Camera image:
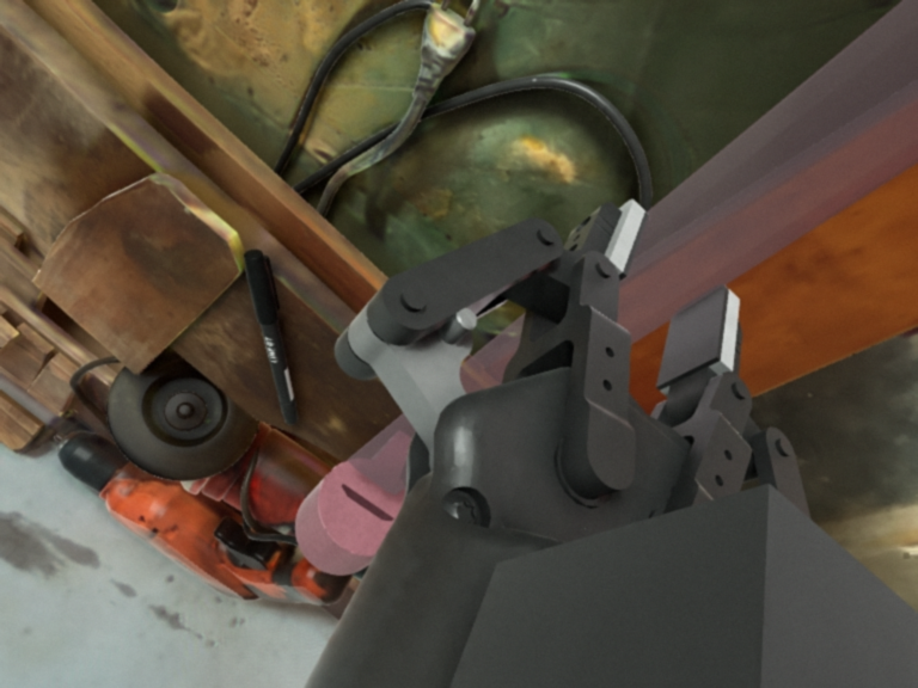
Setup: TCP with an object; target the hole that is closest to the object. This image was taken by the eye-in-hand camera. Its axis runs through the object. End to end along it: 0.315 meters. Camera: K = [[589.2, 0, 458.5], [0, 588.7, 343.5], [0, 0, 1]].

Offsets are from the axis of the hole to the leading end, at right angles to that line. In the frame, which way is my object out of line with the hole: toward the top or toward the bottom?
top
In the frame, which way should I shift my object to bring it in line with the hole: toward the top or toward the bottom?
bottom
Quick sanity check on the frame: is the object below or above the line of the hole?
Above
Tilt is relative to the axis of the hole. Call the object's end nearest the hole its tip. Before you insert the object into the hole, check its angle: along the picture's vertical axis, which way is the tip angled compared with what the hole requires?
Up
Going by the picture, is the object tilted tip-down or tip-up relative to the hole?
tip-up
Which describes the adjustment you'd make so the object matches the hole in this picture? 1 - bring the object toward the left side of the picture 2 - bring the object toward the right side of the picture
2
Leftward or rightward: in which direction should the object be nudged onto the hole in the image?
Rightward
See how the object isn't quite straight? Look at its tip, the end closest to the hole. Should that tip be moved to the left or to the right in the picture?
Right
